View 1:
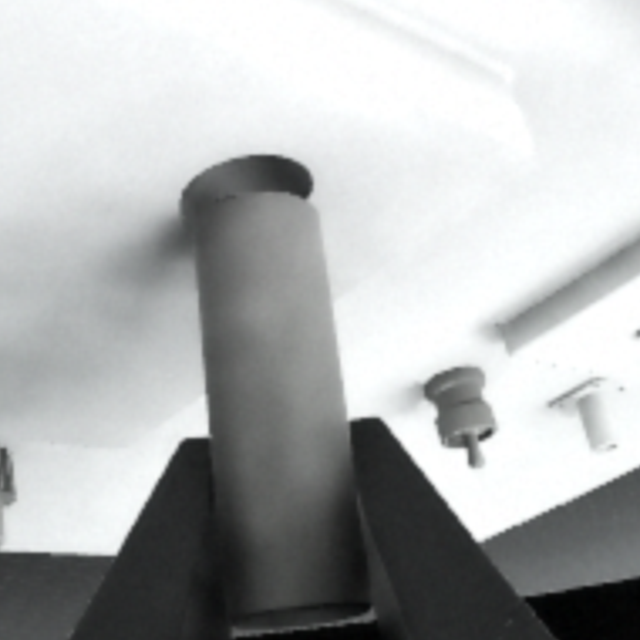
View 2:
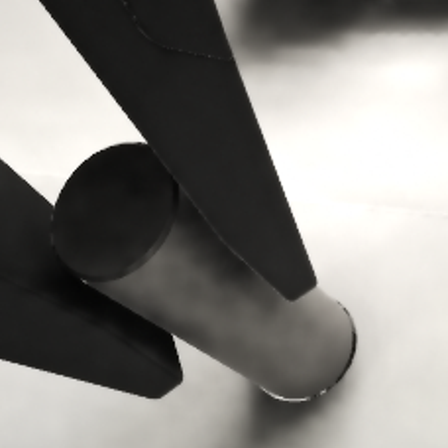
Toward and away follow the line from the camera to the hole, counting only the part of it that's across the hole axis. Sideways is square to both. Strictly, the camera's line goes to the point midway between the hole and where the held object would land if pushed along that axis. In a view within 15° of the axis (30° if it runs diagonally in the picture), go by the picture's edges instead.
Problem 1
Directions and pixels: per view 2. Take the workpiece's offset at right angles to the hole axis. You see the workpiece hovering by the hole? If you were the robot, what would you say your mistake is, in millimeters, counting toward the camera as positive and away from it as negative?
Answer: +2 mm
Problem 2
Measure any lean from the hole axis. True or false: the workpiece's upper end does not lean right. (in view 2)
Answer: true
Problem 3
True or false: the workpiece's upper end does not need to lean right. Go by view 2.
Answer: false
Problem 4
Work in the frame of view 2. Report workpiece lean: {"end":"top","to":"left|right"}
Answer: {"end":"top","to":"left"}
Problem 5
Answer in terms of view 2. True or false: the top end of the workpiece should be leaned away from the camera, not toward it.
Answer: True
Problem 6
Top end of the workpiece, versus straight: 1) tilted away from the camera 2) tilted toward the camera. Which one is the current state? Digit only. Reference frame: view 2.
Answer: 2
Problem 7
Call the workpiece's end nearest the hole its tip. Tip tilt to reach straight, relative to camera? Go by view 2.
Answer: 1.5° toward the camera.
